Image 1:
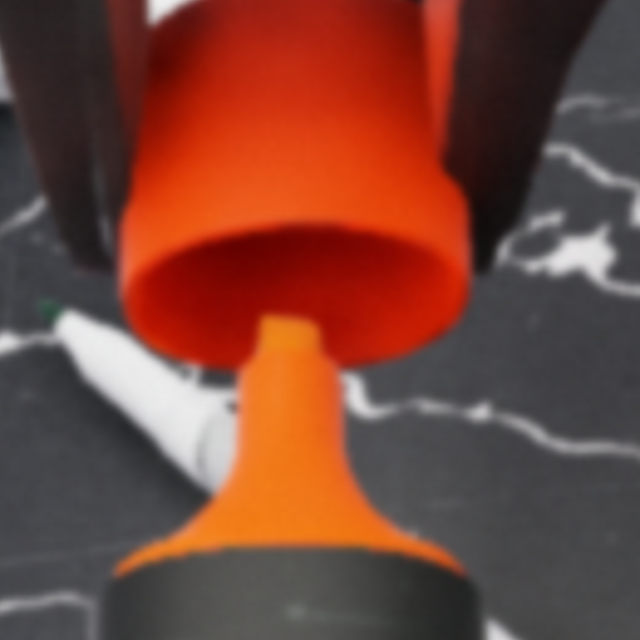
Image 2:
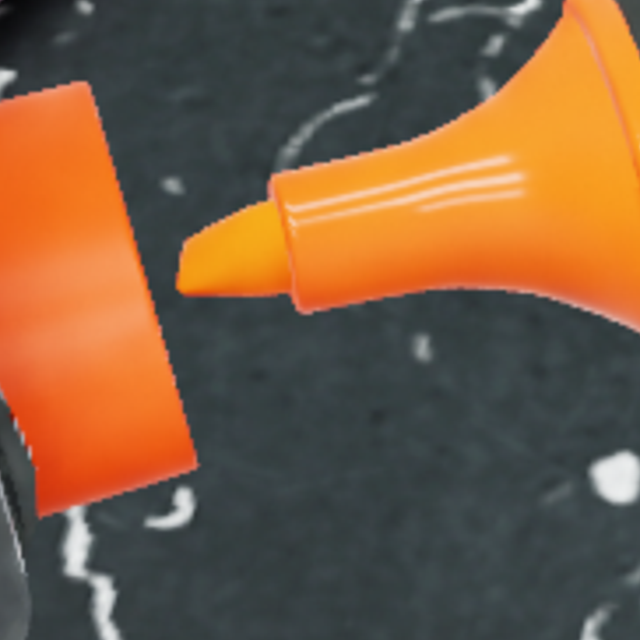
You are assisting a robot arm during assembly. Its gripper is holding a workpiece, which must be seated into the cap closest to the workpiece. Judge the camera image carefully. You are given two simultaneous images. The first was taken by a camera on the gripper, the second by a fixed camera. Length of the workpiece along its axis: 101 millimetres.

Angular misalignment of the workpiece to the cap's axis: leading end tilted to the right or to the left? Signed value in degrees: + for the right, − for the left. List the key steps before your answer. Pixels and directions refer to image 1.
Leading end at [289, 315]
20 mm back along its center line: [288, 527]
If it were straight, that would be at [290, 515]
The difference has a component of 2.4 px to the left
At about 14.07 px/mm, that's 2.4 / 14.07 = 0.2 mm
Its tail end leans asin(0.2 / 20) = 1° that way, so its leading end points to the right
Answer: 1

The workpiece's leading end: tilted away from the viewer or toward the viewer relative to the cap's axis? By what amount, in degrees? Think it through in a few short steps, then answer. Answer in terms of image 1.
Leading end at [289, 315]
20 mm back along its center line: [288, 527]
If it were straight, that would be at [290, 515]
The difference has a component of 12.5 px away from the viewer
At about 9.0 px/mm, that's 12.5 / 9.0 = 1.4 mm
Its tail end leans asin(1.4 / 20) = 4° that way, so its leading end points toward the viewer
Answer: Toward, 4°

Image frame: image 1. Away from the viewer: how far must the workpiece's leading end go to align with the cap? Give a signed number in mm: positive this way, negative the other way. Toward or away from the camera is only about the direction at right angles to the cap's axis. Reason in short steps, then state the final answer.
Image 1: leading end at [289, 315], cap at [295, 299]
Image 2: leading end at [172, 270], cap at [141, 271]
Let g be the gap along the axis, d the offset away from image 1's camera, and s the offset to the right in image 1
s ≈ -0.5 mm
In image 1 it looks 1.2 mm out along the axis: 0.71 g + 0.71 d = 1.2
In image 2 it looks 1.6 mm out along the axis: 1.0 g = 1.6
Solving: g = 1.6 mm, d = 0.1 mm
Answer: -0.1

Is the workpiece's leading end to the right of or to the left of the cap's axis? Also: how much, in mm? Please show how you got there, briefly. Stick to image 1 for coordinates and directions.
Leading end at [289, 315], cap at [295, 299]
Gap along the axis ≈ 1.6 mm
Pushed straight in, it lands at [289, 300]
Its miss has a component of 6.2 px to the left
Scale that way ≈ 13.06 px/mm
Offset = 6.2 / 13.06 = 0.5 mm
Answer: Left, 0.5 mm
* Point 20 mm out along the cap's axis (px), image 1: [297, 497]
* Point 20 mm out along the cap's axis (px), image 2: [489, 174]
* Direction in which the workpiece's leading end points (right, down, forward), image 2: [-0.97, 0.21, -0.12]
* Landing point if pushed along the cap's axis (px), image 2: [143, 277]
